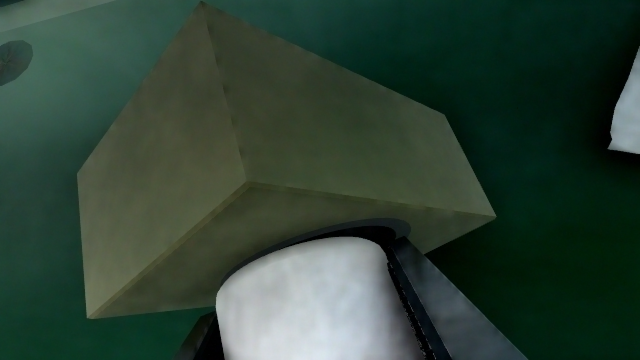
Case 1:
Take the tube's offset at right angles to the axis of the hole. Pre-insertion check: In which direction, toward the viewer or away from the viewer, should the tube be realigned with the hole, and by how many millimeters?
Away from the viewer, 8.9 mm
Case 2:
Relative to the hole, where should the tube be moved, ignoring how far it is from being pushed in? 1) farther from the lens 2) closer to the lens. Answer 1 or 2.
1
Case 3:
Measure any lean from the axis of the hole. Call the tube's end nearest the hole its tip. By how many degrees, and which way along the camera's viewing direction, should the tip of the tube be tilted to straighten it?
5° toward the camera
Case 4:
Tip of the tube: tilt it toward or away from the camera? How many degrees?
Toward, 5°
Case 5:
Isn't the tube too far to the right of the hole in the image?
No
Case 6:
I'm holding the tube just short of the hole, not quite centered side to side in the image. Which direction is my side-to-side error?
Leftward.
